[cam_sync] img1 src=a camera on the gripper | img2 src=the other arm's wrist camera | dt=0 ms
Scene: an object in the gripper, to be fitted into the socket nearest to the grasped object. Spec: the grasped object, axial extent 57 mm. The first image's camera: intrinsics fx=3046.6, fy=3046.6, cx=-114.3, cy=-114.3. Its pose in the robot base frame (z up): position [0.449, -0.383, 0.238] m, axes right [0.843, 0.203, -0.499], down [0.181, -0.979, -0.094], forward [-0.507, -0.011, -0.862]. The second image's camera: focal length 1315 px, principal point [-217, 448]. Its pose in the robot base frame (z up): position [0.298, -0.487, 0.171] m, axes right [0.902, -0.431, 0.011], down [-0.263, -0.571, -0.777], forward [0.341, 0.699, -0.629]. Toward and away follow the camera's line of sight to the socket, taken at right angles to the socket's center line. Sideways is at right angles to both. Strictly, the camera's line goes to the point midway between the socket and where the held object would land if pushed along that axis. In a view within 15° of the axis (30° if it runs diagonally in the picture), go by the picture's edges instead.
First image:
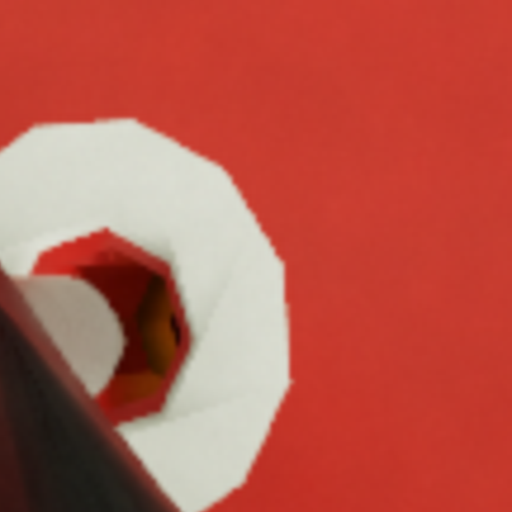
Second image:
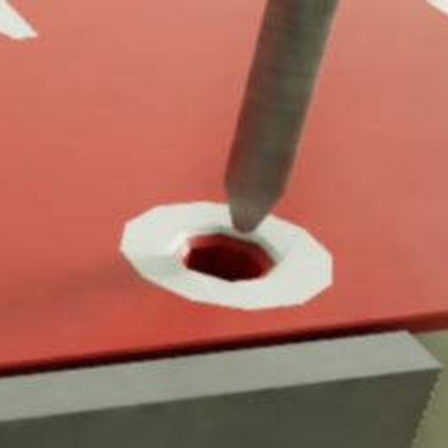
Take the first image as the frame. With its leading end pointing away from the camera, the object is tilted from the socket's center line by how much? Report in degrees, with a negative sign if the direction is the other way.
1
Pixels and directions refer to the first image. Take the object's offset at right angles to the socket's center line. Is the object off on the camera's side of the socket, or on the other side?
the camera's side
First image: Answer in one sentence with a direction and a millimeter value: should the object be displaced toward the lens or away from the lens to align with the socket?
It should be displaced 2 mm away from the lens.
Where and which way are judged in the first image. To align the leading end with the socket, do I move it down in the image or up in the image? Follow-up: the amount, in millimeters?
0 mm
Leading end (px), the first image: [105, 339]
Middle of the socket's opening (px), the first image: [93, 330]
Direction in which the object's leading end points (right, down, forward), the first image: [0.48, 0.11, 0.87]
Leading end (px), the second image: [243, 230]
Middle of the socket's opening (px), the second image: [225, 252]
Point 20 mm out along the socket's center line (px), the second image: [275, 56]
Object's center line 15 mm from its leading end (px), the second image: [281, 82]
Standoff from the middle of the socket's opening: 2 mm
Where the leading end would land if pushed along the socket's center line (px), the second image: [238, 248]
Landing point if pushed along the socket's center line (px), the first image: [124, 337]
